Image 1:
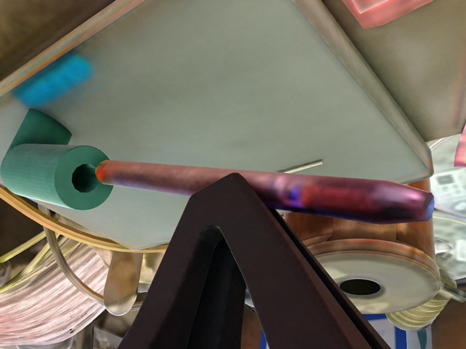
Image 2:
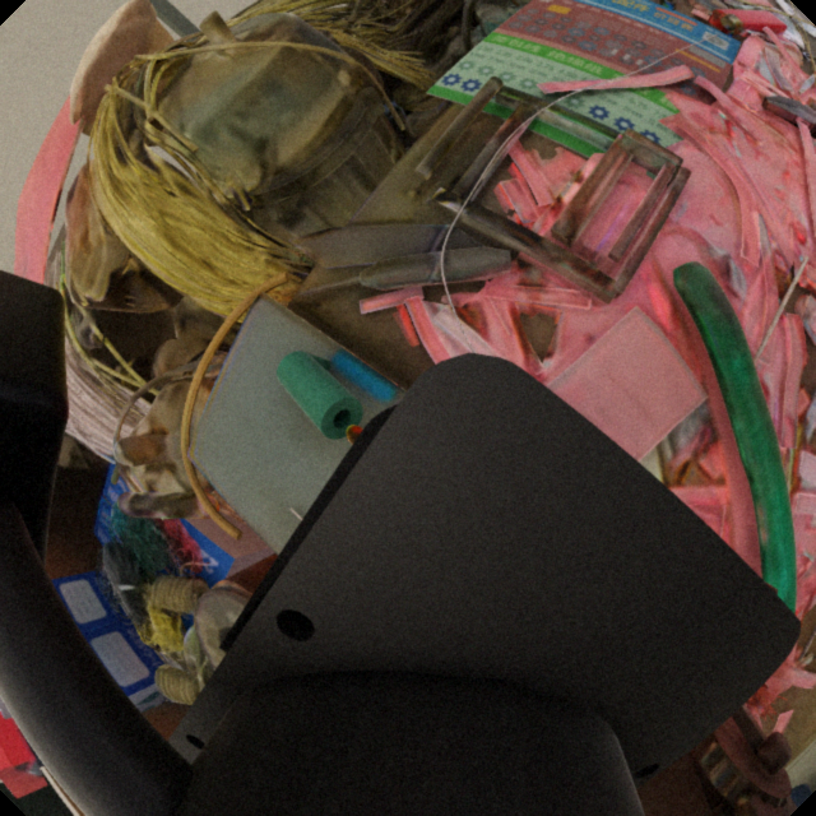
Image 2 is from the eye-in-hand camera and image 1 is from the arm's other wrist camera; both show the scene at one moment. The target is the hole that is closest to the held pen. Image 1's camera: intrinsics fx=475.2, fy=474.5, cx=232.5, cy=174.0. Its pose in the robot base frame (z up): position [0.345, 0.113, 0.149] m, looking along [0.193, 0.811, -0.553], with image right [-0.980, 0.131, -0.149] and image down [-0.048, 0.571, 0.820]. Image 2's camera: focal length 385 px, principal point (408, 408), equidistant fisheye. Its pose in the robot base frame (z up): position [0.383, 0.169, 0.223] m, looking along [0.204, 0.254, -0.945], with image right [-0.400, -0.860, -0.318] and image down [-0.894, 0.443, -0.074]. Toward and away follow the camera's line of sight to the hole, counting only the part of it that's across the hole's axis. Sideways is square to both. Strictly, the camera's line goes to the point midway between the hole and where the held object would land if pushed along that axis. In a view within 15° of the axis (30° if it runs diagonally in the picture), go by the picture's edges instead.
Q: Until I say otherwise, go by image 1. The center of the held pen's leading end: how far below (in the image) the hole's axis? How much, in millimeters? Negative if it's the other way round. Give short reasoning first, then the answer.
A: Leading end at (102, 171), hole at (85, 178)
Gap along the axis ≈ 4.1 mm
Pushed straight in, it lands at (96, 170)
Its miss has a component of 8.7 px toward the top of the picture
Scale that way ≈ 2.86 px/mm
Offset = 8.7 / 2.86 = 3.0 mm
Answer: -3.0
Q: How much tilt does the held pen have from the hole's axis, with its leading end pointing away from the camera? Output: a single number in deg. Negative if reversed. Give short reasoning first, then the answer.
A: If it were straight, the held pen would be seen about 28° from end-on
It's seen about 29° from end-on
Its tail end leans 29 - 28 = 1° further from the camera, so its leading end points nearer to the camera
Answer: -1
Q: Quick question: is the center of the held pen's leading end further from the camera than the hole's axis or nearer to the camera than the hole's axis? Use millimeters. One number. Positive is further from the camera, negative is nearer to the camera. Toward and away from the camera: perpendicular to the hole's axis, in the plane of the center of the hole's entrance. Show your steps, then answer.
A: Image 1: leading end at (102, 171), hole at (85, 178)
Image 2: leading end at (351, 429), hole at (342, 419)
Let g be the gap along the axis, d the offset away from image 1's camera, and s the offset downward in image 1
s ≈ -3.1 mm
In image 1 it looks 5.1 mm out along the axis: 0.45 g + 0.89 d + 0.02 s = 5.1
In image 2 it looks 6.2 mm out along the axis: 0.72 g + 0.48 d - 0.5 s = 6.2
Solving: g = 3.9 mm, d = 3.8 mm
Answer: 3.8
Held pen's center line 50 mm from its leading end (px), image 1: (195, 182)
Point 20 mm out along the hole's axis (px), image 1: (115, 182)
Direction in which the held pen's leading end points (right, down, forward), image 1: [-0.70, -0.06, 0.71]
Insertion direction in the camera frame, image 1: [-0.69, -0.06, 0.72]
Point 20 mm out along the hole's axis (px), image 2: (366, 443)
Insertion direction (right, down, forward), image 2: [-0.61, -0.50, 0.61]
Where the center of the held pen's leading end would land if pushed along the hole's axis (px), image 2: (346, 425)
